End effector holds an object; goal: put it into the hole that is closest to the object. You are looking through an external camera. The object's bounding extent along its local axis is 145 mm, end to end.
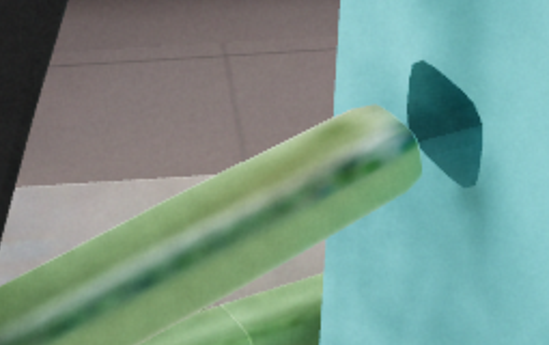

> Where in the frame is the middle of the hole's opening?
[443, 123]

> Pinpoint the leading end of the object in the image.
[402, 137]

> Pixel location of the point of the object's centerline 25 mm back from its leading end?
[244, 221]

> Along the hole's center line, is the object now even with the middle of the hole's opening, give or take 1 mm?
no

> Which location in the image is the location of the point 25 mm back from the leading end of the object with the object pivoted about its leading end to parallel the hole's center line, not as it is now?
[237, 180]

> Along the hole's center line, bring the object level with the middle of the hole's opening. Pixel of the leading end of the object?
[449, 124]

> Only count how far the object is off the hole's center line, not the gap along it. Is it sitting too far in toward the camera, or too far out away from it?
Too far in toward the camera

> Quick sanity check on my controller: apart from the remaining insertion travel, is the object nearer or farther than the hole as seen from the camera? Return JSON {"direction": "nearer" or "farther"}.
{"direction": "nearer"}

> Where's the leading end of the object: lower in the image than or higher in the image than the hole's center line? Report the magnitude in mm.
0 mm

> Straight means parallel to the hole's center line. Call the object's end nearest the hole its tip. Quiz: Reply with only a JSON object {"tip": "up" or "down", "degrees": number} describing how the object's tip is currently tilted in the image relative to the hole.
{"tip": "up", "degrees": 12}

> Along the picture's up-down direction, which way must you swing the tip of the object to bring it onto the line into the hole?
Downward

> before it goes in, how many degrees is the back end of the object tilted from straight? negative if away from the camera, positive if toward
-8°

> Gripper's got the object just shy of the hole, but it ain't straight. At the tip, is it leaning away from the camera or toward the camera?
Toward
